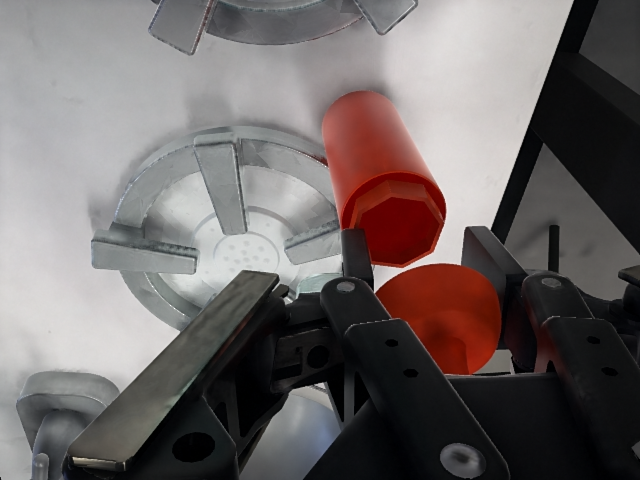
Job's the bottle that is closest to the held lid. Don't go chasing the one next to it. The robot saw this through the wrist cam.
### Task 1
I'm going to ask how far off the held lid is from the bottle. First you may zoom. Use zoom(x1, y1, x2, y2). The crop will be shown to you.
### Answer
zoom(280, 100, 590, 410)
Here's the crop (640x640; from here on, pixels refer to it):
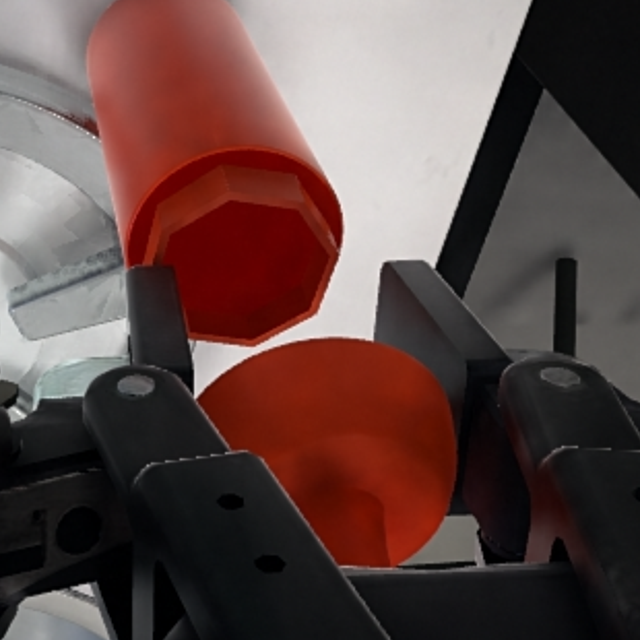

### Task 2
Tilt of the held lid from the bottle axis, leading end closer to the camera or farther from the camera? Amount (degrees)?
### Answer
1° closer

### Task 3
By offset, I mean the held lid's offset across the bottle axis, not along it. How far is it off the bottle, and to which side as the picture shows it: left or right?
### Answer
3.3 mm to the right

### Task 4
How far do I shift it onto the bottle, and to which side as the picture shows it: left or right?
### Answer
3.3 mm to the left

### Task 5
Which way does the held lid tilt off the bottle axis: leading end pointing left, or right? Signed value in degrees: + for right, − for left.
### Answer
0

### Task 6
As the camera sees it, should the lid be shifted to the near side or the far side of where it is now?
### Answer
the near side

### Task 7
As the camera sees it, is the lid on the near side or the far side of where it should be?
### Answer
the far side

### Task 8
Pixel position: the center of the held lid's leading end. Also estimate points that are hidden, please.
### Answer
(311, 440)

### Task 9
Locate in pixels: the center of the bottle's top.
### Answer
(241, 273)

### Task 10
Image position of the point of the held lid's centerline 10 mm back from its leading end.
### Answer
(327, 499)

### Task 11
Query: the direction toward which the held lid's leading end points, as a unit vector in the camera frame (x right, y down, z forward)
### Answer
[-0.03, -0.60, 0.80]

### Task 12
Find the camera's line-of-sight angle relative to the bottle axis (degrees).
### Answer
37

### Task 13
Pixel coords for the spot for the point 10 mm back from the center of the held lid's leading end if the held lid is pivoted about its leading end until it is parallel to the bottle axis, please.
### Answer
(327, 498)

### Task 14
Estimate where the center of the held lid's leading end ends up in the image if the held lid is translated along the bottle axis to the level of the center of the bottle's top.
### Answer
(269, 291)
